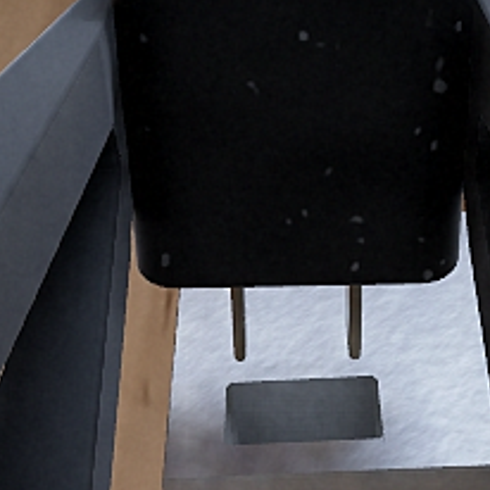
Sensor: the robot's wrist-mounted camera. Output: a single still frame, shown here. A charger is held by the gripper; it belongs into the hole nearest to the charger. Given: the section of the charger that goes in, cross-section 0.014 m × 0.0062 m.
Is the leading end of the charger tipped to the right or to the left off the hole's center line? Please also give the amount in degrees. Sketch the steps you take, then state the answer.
Leading end at (296, 343)
30 mm back along its center line: (292, 116)
If it were straight, that would be at (275, 116)
The difference has a component of 17.1 px to the right
At about 9.99 px/mm, that's 17.1 / 9.99 = 1.7 mm
Its back end leans asin(1.7 / 30) = 3° that way, so its leading end points to the left
Final answer: left, 3°

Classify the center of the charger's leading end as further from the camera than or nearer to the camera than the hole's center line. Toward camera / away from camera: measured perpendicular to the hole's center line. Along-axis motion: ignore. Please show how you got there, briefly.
Leading end at (296, 343), hole at (302, 409)
Gap along the axis ≈ 10.7 mm
Pushed straight in, it lands at (303, 413)
Its miss has a component of 4.1 px nearer to the camera
Scale that way ≈ 6.13 px/mm
Offset = 4.1 / 6.13 = 0.7 mm
Final answer: nearer

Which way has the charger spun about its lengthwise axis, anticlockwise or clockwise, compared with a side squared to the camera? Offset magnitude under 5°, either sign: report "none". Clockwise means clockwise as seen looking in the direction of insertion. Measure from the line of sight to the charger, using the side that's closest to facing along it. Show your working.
Across its leading end, its midline runs from (234, 344) to (359, 342)
Square to the camera, that would run from (234, 343) to (359, 343)
So it's rolled about 1° anticlockwise
Final answer: none

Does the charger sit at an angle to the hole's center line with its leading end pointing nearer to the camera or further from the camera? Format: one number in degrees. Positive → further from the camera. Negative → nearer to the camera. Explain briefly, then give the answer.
Leading end at (296, 343)
30 mm back along its center line: (292, 116)
If it were straight, that would be at (275, 116)
The difference has a component of 1.4 px nearer to the camera
At about 5.21 px/mm, that's 1.4 / 5.21 = 0.3 mm
Its back end leans asin(0.3 / 30) = 1° that way, so its leading end points further from the camera
Final answer: +1
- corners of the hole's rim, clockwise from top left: (226, 382), (377, 375), (383, 438), (223, 445)
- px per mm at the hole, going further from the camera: 6.1
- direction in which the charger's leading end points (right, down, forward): [0.05, 0.85, 0.53]
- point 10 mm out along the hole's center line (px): (296, 344)
